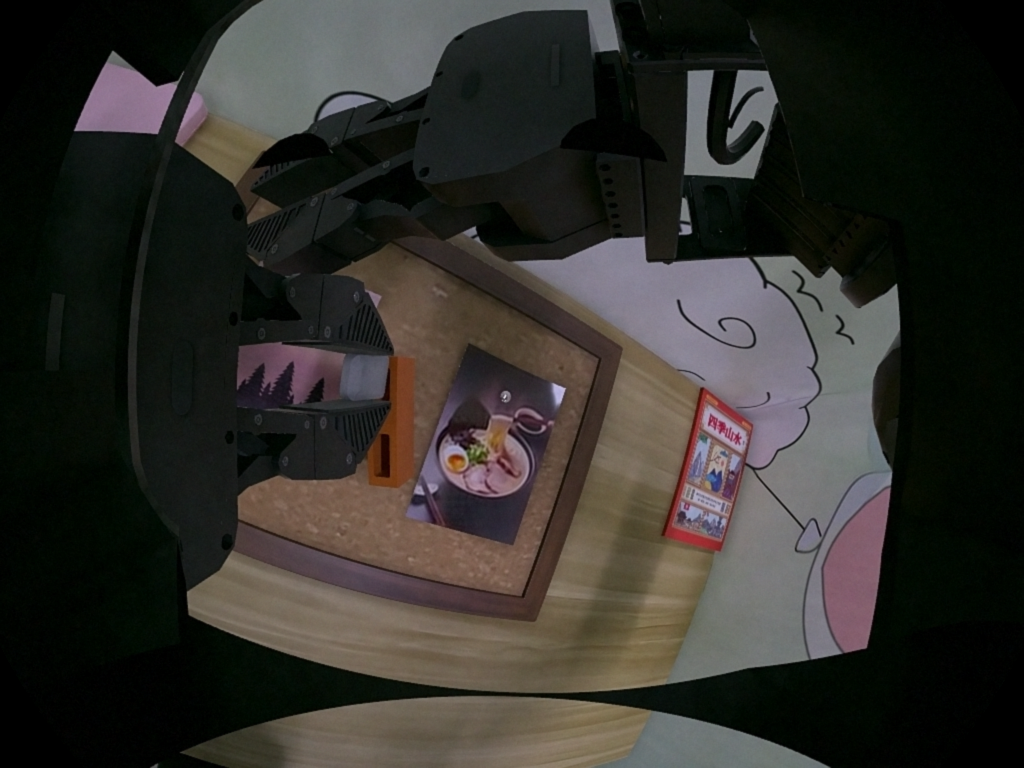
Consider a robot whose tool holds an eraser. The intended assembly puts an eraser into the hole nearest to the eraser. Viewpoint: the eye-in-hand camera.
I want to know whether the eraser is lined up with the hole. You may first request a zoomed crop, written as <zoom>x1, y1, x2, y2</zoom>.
<zoom>300, 310, 430, 440</zoom>
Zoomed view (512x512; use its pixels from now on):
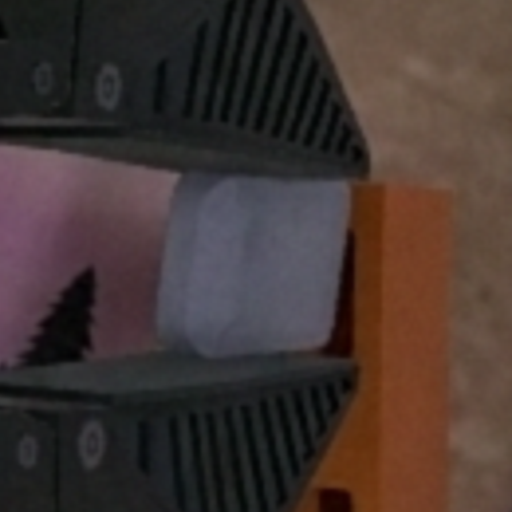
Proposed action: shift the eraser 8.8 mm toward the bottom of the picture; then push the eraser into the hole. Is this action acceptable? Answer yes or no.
No. Turn the eraser 8° counterclockwise, as seen from its tail end. Then make that move, and push it straight in.
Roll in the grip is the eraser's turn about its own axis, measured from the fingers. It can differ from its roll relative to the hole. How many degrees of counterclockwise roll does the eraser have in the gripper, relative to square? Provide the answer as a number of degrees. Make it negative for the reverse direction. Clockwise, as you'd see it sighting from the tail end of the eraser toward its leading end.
-7
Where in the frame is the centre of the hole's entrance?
[320, 317]
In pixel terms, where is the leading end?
[316, 259]
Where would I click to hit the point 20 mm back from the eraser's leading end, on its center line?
[262, 262]
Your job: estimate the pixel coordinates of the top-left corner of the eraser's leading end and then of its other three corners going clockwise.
[300, 178], [355, 187], [333, 342], [278, 331]
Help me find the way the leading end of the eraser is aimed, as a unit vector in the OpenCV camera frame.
[0.06, -0.03, 1.00]
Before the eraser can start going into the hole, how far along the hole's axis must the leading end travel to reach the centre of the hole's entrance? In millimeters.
0.2 mm
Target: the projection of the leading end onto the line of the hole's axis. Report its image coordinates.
[319, 317]
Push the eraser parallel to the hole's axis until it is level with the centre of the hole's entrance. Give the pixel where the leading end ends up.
[316, 259]
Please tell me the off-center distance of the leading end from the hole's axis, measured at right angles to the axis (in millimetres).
8.8
